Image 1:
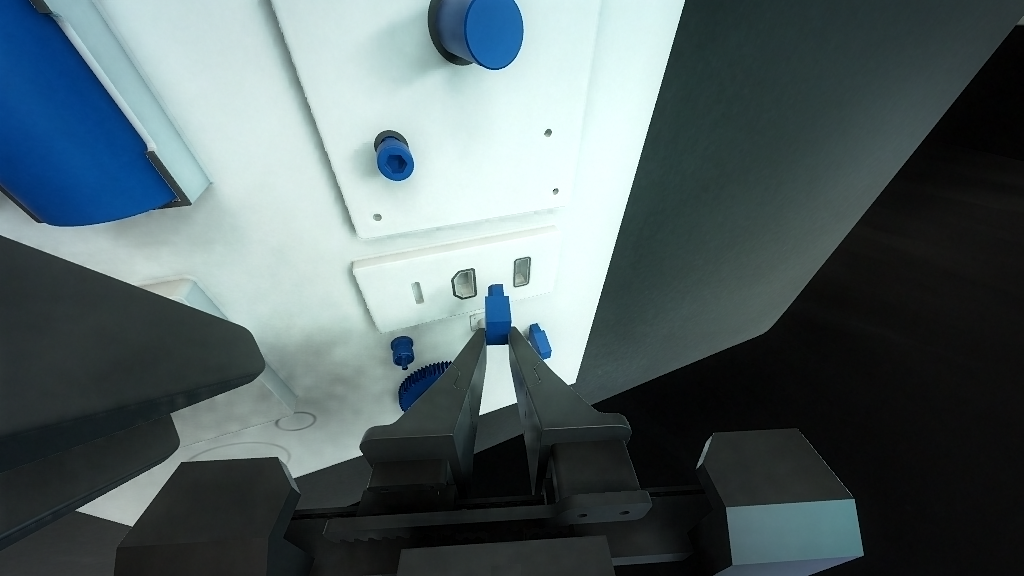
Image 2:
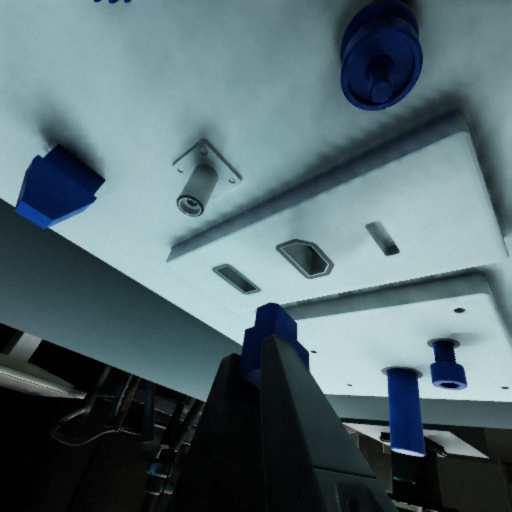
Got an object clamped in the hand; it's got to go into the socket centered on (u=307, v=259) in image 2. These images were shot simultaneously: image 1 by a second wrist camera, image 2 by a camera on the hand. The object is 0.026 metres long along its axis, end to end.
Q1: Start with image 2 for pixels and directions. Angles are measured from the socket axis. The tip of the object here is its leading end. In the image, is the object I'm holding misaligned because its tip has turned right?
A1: No
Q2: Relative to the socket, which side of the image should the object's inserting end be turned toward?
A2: Right
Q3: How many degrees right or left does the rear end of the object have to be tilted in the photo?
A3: 7° left.
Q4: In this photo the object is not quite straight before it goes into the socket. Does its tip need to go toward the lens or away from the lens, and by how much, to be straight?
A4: Toward the lens, 14°
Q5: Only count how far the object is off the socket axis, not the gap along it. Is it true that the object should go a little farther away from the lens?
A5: No
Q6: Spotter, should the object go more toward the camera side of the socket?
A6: Yes
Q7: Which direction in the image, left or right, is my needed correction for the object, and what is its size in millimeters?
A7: Right, 7 mm
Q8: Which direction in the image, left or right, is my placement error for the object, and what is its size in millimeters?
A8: Left, 7 mm
